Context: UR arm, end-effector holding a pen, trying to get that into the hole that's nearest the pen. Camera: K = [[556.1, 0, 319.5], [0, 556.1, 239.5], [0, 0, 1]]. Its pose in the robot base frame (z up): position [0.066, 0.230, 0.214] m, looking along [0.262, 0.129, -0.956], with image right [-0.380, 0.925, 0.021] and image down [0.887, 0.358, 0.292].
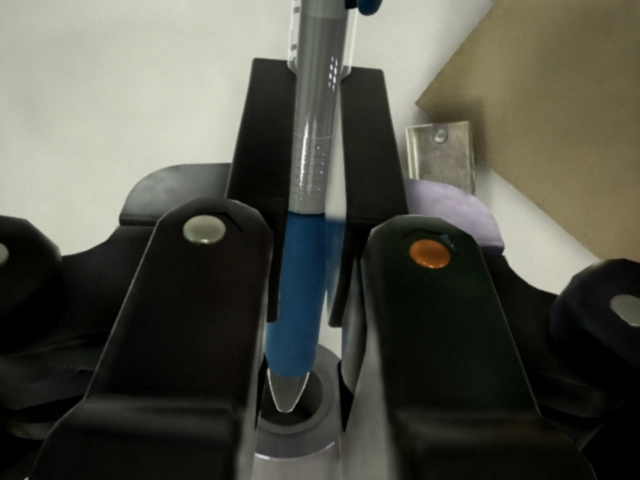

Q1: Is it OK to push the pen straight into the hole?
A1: Not yet. Swing the pen's rear end 4° left and 8° toward the camera, pivoting on its leading end. Shift the pen 4.0 mm away from the camera. Then slide it straight in.
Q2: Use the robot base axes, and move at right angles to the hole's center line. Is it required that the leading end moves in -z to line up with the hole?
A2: yes
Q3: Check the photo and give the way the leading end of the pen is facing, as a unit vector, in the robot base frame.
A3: [0.92, 0.27, -0.28]
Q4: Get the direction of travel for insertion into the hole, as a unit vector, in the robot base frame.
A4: [0.85, 0.31, -0.42]
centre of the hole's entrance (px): [286, 392]
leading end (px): [284, 406]
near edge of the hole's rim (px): [286, 425]
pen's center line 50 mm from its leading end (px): [304, 222]
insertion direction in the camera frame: [-0.04, 0.75, 0.66]
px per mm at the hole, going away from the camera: 3.7
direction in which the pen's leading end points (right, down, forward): [-0.11, 0.83, 0.55]
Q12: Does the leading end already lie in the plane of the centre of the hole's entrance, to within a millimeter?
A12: yes
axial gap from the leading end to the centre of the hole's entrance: 0.4 mm
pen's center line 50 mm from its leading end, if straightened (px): [285, 245]
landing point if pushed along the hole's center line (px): [284, 407]
